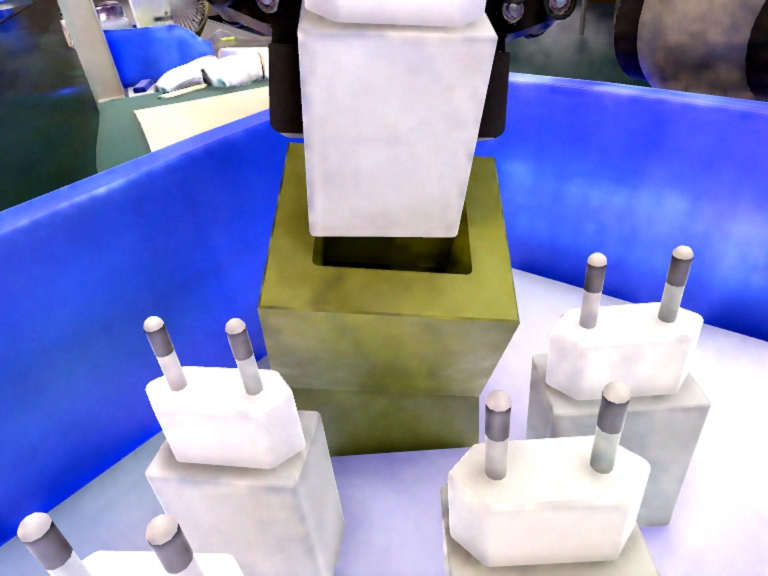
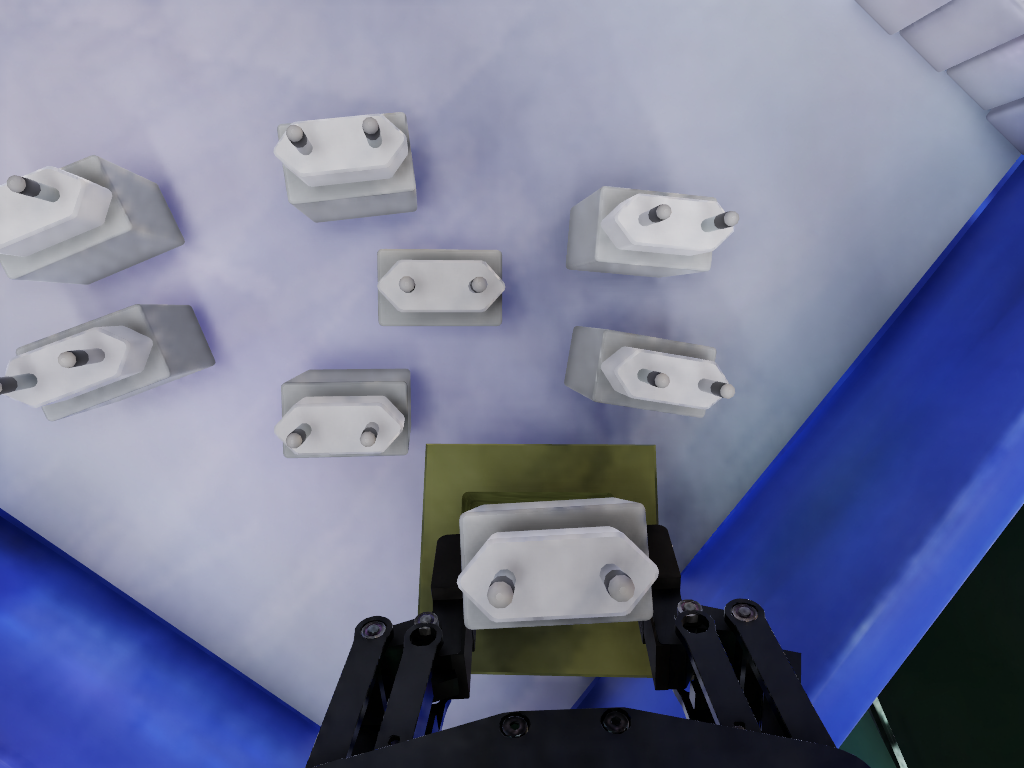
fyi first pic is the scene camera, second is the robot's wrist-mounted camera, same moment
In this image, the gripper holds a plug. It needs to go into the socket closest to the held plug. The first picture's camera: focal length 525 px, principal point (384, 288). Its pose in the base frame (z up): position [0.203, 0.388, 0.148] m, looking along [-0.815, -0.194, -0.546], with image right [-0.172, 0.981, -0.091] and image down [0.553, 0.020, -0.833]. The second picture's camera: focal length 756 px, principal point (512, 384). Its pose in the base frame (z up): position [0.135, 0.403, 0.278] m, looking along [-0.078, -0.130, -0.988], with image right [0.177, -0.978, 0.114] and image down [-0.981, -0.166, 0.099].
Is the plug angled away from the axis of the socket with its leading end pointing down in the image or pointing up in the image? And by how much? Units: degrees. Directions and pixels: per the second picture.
up, 8.6 degrees
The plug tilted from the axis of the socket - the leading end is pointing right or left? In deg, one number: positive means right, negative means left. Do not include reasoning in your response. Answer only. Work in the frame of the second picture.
-1.1
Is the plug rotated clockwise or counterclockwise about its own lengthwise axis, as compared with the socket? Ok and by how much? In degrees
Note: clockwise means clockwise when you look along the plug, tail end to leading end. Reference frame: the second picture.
counterclockwise, 3.7 degrees
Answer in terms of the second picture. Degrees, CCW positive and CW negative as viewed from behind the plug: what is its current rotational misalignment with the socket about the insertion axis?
3.7°
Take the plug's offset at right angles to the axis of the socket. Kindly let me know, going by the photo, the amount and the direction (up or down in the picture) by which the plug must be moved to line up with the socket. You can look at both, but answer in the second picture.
Up, 0.9 mm
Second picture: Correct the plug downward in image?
No
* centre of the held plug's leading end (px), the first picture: (382, 210)
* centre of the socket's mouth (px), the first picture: (393, 229)
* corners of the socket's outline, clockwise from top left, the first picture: (320, 188), (465, 198), (472, 275), (311, 265)
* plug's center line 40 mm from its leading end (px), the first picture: (392, 56)
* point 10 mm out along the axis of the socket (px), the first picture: (396, 204)
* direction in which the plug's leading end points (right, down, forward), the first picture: [-0.06, 0.69, 0.72]
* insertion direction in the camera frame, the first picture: [-0.08, 0.57, 0.82]
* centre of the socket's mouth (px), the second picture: (537, 543)
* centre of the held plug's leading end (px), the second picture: (550, 545)
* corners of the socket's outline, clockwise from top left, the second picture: (462, 491), (614, 492), (616, 597), (458, 595)
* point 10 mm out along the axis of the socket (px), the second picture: (536, 540)
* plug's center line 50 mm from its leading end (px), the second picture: (555, 566)
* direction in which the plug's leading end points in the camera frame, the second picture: [0.03, 0.13, 0.99]
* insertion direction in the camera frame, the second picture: [0.05, 0.27, 0.96]
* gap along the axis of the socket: 6.5 mm
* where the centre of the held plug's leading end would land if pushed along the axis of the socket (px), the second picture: (550, 546)
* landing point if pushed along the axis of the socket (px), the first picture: (380, 226)
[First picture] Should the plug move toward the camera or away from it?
toward
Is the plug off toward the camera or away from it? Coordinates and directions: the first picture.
away
